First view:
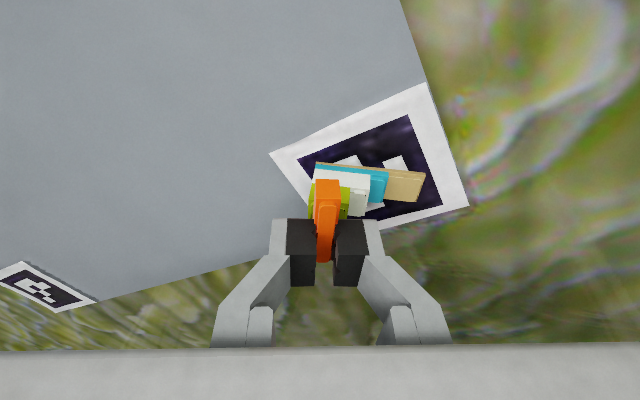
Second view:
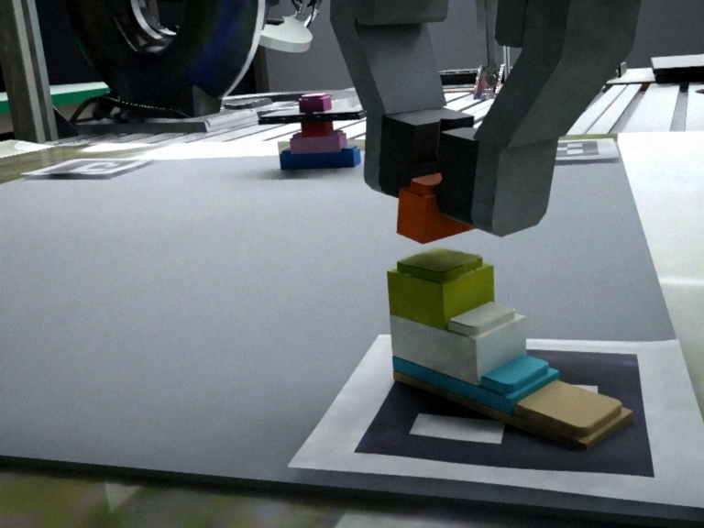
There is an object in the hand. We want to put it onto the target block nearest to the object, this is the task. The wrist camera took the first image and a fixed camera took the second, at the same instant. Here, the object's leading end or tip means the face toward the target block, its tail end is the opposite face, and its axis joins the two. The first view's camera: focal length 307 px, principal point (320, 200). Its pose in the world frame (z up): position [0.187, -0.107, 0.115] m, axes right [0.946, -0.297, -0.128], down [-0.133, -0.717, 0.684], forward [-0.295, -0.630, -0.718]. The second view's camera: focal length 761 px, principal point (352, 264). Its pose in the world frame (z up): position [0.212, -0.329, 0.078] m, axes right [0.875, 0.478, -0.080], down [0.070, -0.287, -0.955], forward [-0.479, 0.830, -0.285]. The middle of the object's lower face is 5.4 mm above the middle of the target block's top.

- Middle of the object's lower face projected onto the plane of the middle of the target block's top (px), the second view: (463, 248)
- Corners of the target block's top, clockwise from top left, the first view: (309, 204), (346, 208), (342, 232), (309, 228)
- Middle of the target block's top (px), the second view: (439, 258)
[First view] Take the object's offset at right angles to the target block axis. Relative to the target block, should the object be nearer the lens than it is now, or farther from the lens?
Farther
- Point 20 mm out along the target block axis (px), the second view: (434, 162)
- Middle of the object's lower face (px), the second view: (462, 223)
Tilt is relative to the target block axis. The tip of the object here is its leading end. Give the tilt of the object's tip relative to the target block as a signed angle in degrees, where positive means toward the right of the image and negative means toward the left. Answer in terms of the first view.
-9°
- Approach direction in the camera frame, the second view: [0.08, 0.96, 0.28]
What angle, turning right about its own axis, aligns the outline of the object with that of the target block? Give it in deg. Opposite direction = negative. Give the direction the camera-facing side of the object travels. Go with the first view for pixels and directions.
-1
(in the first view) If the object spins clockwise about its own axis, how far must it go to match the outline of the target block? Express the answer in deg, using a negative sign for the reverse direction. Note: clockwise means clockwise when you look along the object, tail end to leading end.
-1
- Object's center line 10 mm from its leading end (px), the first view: (324, 233)
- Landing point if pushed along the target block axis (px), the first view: (325, 202)
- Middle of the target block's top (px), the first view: (326, 218)
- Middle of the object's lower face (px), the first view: (323, 212)
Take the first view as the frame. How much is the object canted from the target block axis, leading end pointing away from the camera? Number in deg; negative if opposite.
1
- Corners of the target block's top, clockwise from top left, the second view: (392, 261), (437, 246), (487, 256), (441, 273)
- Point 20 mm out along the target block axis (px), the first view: (320, 260)
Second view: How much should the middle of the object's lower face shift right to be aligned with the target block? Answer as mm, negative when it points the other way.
-5.1
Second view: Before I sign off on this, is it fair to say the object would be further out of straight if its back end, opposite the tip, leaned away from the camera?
No
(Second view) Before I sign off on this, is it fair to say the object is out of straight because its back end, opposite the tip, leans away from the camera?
No
